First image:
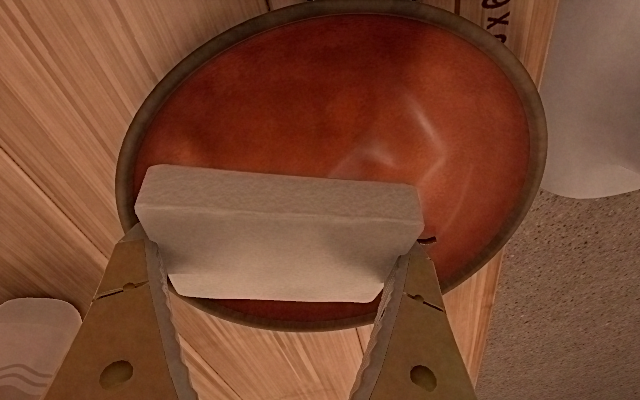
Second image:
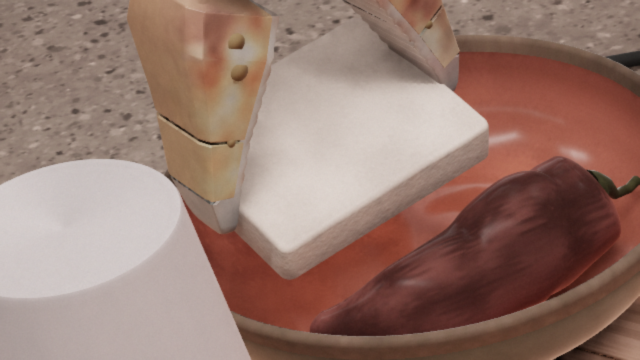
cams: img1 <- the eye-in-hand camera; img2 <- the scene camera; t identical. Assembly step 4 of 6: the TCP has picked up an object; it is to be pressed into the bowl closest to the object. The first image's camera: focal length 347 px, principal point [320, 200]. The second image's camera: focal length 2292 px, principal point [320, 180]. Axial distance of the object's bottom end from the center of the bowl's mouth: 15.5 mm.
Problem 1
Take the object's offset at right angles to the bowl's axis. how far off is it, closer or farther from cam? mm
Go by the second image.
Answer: closer, 5.7 mm
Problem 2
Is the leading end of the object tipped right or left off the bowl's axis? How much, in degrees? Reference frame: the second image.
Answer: Left, 5°
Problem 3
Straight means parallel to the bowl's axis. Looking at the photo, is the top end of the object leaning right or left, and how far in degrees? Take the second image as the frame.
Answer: Right, 5°
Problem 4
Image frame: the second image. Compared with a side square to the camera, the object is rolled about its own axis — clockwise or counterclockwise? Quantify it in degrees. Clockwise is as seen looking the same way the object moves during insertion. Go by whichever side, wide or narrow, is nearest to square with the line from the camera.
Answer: Counterclockwise, 35°
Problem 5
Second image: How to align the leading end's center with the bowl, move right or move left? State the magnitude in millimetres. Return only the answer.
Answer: Right, 32.1 mm
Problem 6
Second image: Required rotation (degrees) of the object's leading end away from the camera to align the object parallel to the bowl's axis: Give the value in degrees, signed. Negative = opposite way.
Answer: -15
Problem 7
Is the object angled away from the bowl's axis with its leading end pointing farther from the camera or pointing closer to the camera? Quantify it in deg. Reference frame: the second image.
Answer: Farther, 15°
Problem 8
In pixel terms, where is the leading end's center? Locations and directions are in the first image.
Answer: [284, 228]
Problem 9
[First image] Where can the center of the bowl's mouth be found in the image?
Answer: [341, 224]
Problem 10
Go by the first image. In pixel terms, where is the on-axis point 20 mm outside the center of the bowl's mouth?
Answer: [349, 254]
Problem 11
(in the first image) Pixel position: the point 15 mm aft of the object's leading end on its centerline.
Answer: [283, 260]
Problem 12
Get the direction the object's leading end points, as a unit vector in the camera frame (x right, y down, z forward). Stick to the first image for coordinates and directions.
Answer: [-0.02, -0.82, 0.58]
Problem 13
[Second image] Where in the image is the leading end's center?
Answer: [327, 160]
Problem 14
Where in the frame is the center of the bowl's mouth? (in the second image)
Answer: [416, 172]
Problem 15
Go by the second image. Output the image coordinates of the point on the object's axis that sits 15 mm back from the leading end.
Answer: [325, 132]
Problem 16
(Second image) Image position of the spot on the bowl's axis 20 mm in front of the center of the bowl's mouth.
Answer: [409, 128]
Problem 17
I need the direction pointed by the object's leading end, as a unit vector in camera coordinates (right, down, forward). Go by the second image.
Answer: [0.05, 0.67, 0.74]
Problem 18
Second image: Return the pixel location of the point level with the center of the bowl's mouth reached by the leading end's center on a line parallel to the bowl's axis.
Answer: [333, 194]
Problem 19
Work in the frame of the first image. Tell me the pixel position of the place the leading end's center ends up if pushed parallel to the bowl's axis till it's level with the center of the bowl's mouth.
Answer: [283, 205]
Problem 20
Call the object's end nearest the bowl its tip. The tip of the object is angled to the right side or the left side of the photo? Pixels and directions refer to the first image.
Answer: It is angled to the right side.
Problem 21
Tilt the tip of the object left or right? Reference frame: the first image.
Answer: Left
